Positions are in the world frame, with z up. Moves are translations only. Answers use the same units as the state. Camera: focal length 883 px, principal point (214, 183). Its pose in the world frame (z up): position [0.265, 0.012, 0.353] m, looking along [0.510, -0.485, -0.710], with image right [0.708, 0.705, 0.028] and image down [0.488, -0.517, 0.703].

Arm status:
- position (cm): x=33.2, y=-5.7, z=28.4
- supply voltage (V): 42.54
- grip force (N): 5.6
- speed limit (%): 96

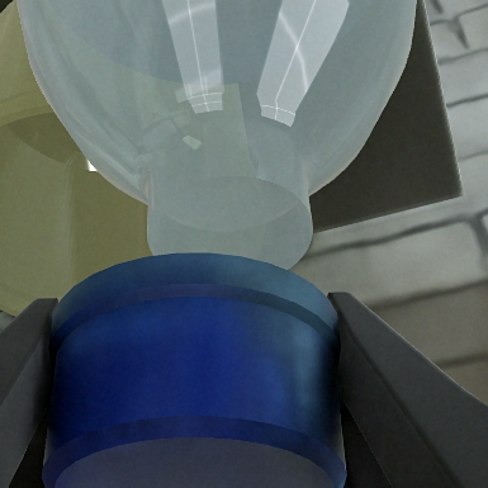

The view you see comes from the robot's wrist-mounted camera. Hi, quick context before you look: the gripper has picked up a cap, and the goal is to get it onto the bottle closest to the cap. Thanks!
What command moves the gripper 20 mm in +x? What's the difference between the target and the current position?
x=2.0, y=0.0, z=0.0
